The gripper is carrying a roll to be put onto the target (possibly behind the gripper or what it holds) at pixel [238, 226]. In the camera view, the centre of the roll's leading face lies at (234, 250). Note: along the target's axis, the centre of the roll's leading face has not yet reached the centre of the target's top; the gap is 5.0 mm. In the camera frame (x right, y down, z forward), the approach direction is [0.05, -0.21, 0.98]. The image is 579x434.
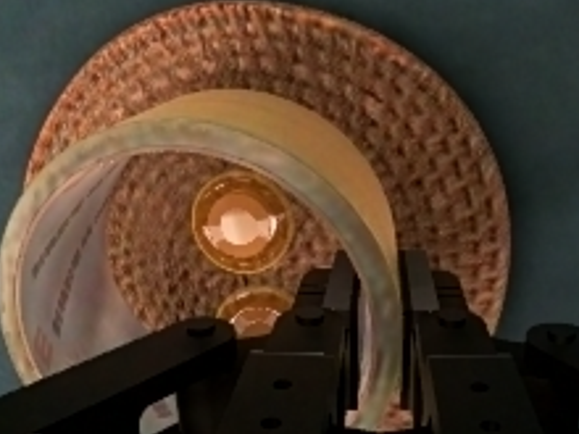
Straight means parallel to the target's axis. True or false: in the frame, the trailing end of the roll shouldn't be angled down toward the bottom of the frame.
True

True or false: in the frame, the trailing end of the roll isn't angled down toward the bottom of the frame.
False

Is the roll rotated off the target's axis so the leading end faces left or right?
Left

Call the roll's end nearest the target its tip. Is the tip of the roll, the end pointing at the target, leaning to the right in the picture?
No

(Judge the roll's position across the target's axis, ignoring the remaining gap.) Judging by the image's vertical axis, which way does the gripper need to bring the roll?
Up

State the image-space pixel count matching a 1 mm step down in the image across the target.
3.4

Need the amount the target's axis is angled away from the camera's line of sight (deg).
22

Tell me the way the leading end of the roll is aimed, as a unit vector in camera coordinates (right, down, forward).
[-0.03, -0.26, 0.97]

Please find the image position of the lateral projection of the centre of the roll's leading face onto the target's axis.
(233, 230)

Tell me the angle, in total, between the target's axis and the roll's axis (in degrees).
5
